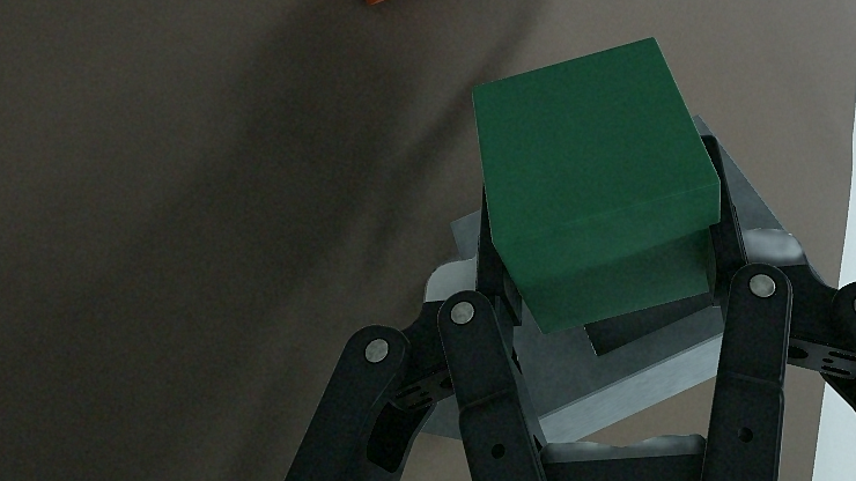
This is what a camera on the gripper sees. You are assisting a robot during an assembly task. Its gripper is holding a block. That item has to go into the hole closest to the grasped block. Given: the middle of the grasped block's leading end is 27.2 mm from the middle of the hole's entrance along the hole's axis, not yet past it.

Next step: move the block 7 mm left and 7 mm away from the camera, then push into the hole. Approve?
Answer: No. That move goes the wrong way. Turn the block 9.9 degrees counterclockwise, as seen from its back end. Shift the block 7 mm right and 7 mm away from the camera. Then guide it straight in.
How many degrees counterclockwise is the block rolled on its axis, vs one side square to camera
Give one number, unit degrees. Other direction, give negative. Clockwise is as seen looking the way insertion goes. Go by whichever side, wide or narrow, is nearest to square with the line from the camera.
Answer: 1.5
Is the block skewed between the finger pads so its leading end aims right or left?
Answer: Right
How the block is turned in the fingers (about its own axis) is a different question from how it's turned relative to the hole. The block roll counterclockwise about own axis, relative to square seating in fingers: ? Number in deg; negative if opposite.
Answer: 9.2
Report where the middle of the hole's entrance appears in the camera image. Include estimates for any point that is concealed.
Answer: (637, 257)
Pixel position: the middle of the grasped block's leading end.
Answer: (609, 238)
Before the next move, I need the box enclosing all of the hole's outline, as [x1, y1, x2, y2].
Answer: [541, 172, 747, 357]
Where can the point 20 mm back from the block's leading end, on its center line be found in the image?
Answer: (599, 198)
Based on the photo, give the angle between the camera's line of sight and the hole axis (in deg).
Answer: 28.8
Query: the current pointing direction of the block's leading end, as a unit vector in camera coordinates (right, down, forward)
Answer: [0.19, 0.60, 0.77]
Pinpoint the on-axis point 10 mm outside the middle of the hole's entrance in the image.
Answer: (634, 241)
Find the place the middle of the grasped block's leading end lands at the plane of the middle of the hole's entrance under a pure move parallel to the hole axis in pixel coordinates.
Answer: (621, 280)
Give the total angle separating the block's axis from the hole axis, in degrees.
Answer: 1.4
